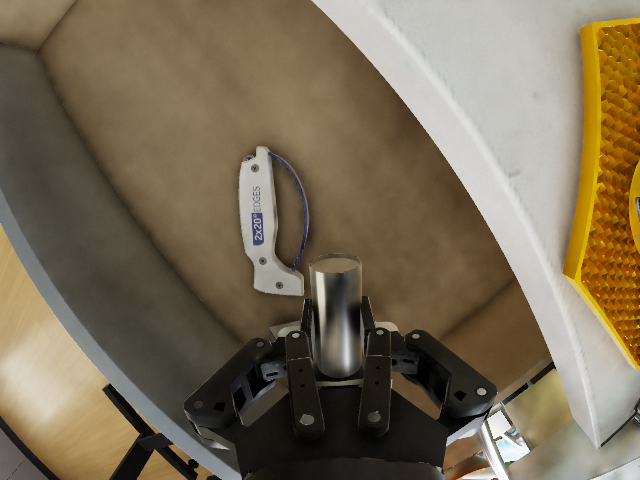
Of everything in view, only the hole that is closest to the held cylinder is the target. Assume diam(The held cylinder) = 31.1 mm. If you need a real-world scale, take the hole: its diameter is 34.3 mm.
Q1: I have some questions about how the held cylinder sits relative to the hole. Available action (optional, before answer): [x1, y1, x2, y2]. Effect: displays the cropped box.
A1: [220, 210, 450, 440]
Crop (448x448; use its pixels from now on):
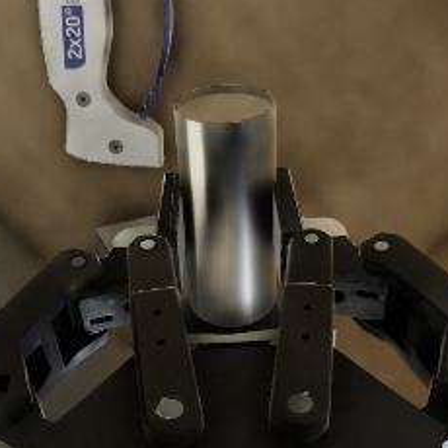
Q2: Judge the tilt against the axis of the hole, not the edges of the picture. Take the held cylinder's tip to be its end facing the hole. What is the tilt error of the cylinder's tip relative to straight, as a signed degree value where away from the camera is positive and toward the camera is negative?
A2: +5°
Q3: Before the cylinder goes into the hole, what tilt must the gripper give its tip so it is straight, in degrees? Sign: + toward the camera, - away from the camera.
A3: +5°
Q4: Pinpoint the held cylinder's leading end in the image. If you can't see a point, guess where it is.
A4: x=232, y=298
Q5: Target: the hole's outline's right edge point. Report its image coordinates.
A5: x=273, y=312
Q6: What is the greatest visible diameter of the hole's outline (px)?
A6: 94
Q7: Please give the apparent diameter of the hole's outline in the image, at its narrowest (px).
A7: 55
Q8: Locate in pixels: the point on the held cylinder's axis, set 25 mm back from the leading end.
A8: x=230, y=243
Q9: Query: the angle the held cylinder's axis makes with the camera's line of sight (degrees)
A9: 49
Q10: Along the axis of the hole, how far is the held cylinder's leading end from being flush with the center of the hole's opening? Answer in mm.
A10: 6.4 mm
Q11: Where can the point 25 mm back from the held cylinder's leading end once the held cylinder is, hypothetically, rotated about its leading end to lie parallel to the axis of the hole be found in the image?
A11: x=230, y=240
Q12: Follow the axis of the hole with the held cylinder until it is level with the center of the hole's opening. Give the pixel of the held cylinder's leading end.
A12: x=233, y=312
